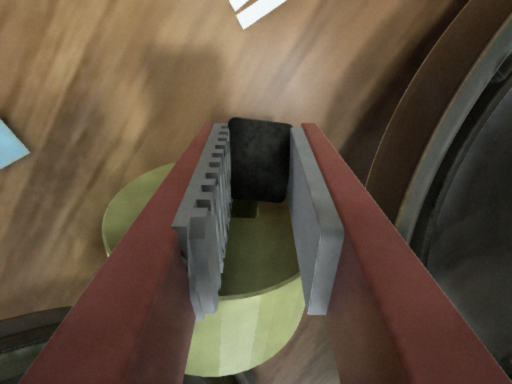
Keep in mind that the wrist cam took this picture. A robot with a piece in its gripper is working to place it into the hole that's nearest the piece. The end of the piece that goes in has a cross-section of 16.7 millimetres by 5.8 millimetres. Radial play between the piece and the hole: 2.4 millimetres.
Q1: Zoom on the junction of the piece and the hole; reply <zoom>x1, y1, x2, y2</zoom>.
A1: <zoom>130, 20, 380, 270</zoom>
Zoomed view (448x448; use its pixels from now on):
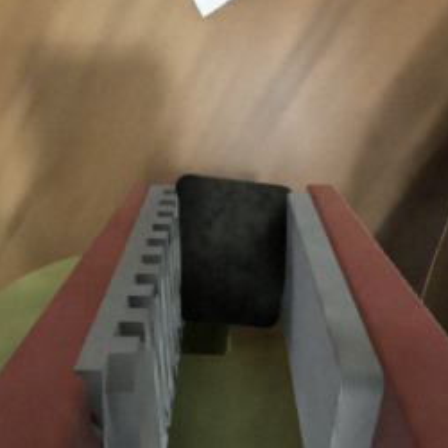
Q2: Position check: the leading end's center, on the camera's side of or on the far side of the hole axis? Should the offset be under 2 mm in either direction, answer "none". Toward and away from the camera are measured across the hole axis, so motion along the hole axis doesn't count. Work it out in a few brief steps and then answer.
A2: Leading end at (225, 324), hole at (163, 331)
Gap along the axis ≈ 4.0 mm
Pushed straight in, it lands at (223, 345)
Its miss has a component of 9.6 px towards the camera
Scale that way ≈ 3.85 px/mm
Offset = 9.6 / 3.85 = 2.5 mm
Answer: camera's side
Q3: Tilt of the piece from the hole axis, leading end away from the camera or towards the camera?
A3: towards
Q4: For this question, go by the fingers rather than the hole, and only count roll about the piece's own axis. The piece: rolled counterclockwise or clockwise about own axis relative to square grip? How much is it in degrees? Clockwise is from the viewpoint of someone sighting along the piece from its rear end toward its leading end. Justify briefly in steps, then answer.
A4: Across its leading end, its midline runs from (174, 320) to (277, 328)
Square in the fingers, that would run from (174, 320) to (277, 329)
So it's rolled about 1° counterclockwise
Answer: 1° counterclockwise
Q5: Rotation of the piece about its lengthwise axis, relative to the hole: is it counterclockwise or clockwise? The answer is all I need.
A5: clockwise
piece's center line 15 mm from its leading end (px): (234, 225)
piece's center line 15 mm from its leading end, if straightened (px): (236, 234)
